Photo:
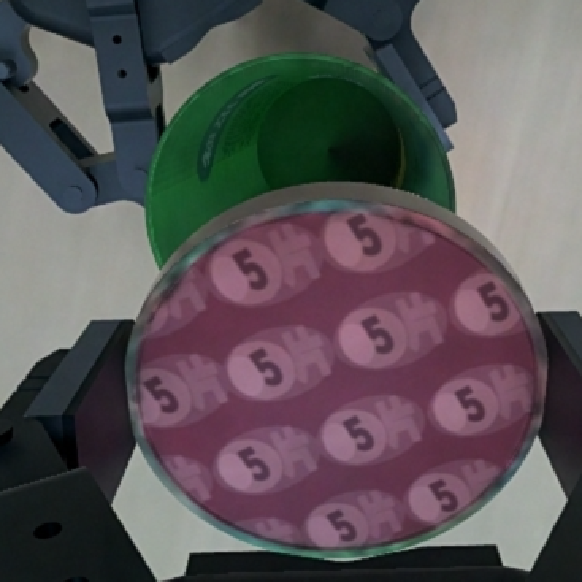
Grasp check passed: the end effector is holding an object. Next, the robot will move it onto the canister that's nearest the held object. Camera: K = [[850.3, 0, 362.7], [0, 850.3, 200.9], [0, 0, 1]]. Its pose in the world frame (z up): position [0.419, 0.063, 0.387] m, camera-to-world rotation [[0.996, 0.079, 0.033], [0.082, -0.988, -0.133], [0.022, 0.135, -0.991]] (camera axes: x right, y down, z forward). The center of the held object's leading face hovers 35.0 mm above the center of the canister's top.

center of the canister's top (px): (300, 210)
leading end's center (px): (337, 369)
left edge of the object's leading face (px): (134, 372)
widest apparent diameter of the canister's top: 315 px
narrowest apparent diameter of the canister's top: 306 px
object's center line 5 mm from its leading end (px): (338, 386)
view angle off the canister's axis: 9°
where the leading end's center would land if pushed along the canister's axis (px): (339, 316)
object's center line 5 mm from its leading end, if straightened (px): (337, 379)

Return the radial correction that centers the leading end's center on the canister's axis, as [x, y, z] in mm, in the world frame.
[-9.9, 22.4, 0.0]

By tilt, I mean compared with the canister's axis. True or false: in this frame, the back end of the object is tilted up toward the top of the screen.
False

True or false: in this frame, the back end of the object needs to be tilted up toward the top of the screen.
True

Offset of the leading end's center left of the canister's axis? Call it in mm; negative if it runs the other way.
-8.0

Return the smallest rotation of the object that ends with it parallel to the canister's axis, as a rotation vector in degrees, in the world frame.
[-14, -2, 0]

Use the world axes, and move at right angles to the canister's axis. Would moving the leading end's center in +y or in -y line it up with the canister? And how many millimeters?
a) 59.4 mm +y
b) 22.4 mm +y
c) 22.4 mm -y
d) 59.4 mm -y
b

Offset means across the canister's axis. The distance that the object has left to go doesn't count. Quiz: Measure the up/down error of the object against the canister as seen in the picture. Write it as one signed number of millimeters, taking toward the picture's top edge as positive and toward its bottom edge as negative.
-23.1 mm

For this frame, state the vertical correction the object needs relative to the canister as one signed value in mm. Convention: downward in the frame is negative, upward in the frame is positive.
+23.1 mm
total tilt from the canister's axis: 14°
